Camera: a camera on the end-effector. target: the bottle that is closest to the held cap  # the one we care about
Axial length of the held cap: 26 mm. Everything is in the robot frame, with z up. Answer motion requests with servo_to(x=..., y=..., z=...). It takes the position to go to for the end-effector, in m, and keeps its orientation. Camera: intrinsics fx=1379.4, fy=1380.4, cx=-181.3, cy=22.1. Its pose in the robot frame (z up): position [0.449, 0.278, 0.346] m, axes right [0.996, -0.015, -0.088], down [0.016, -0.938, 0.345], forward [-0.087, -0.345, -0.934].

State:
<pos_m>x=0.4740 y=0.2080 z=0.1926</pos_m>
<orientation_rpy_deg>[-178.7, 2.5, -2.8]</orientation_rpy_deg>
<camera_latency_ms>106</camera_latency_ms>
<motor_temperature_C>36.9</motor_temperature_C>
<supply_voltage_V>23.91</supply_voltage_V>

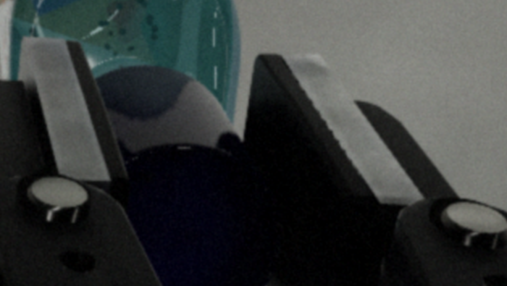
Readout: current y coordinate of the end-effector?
0.2080 m
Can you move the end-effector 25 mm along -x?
servo_to(x=0.4490, y=0.2080, z=0.1926)
